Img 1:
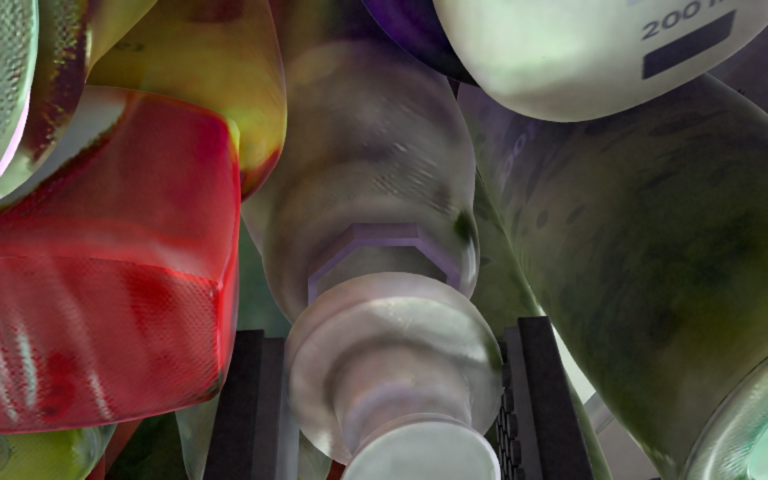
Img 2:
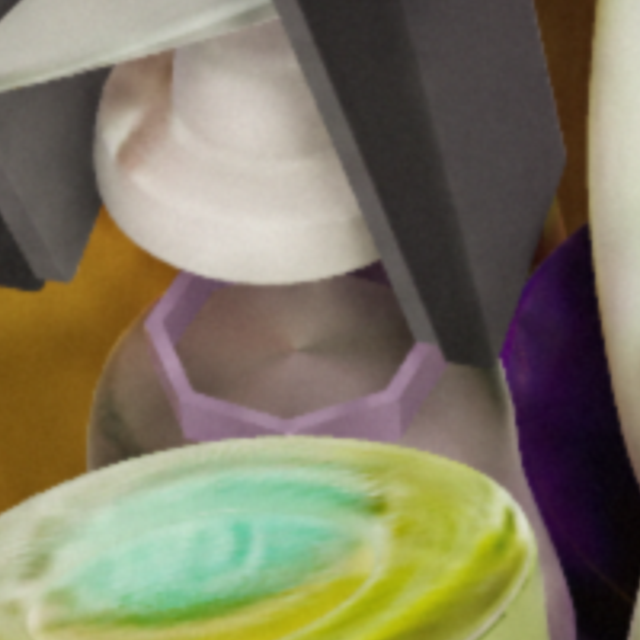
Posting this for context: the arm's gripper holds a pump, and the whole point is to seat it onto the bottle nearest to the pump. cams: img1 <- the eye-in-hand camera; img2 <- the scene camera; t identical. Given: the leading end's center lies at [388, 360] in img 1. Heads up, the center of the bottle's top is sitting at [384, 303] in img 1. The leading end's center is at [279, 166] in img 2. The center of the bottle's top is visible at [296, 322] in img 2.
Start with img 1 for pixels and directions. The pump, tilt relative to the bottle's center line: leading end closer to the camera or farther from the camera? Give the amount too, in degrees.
farther, 2°
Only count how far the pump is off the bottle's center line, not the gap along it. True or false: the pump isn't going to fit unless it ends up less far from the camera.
False
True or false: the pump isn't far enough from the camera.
True
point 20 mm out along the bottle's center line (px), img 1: [395, 381]
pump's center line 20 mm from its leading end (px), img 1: [401, 452]
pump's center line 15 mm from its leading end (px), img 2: [267, 28]
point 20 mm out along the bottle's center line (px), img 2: [276, 154]
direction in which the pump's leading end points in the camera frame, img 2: [0.07, 0.67, 0.74]
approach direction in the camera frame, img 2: [0.09, 0.64, 0.76]
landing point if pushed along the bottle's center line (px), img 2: [295, 308]
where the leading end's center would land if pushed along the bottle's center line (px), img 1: [379, 296]
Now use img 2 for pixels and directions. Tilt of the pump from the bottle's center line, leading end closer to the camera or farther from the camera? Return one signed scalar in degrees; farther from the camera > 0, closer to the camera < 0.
-2
